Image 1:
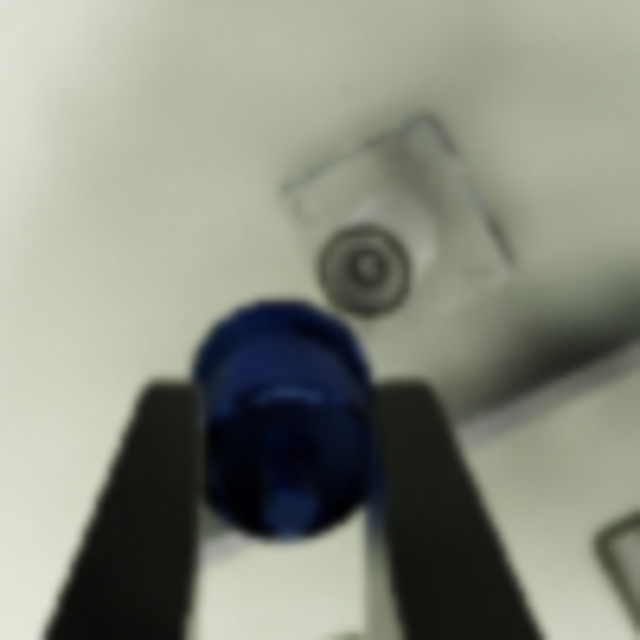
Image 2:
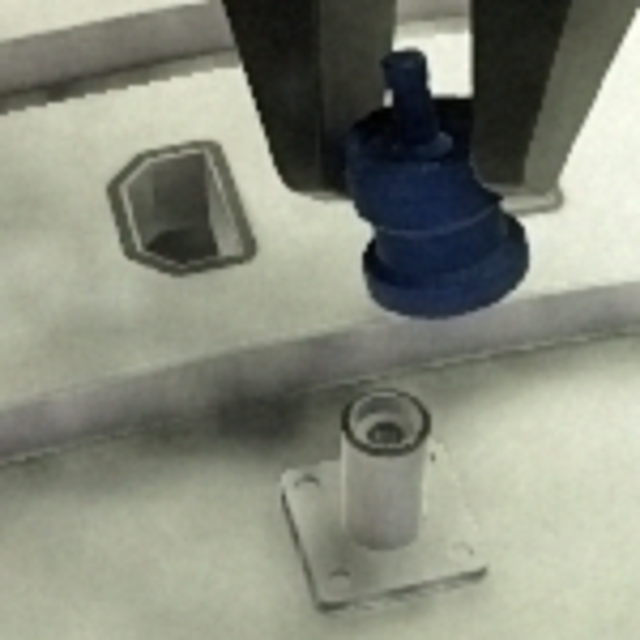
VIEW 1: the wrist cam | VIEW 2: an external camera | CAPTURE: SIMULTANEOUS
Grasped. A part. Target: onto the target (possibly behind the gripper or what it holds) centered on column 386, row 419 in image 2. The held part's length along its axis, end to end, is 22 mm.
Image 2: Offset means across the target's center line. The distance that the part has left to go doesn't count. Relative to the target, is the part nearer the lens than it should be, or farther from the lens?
Farther

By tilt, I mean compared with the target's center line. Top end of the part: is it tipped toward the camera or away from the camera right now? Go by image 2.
away

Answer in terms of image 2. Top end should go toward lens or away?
toward

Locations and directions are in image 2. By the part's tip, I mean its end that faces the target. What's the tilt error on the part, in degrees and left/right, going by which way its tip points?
13° right

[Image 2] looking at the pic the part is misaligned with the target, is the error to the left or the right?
to the right

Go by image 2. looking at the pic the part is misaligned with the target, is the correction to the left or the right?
to the left
